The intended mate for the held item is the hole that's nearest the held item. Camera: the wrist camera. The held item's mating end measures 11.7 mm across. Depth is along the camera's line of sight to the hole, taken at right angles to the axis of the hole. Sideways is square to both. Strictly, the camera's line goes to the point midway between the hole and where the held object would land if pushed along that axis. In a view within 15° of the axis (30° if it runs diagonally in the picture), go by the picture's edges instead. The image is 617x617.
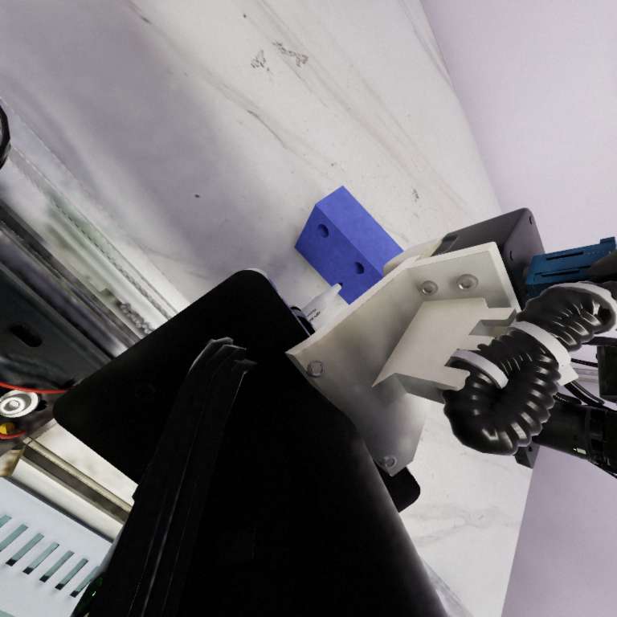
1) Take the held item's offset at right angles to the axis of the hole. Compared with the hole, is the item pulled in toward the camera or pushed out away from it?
Pushed out
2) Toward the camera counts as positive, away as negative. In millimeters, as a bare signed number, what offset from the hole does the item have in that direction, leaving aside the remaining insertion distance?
-2.1
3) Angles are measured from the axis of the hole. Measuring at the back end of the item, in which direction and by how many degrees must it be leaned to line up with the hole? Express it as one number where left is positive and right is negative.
-3°
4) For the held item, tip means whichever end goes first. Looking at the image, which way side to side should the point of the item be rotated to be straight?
Left
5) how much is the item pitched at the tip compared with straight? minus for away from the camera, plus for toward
+7°
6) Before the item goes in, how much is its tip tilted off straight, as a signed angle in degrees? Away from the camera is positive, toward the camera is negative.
-7°
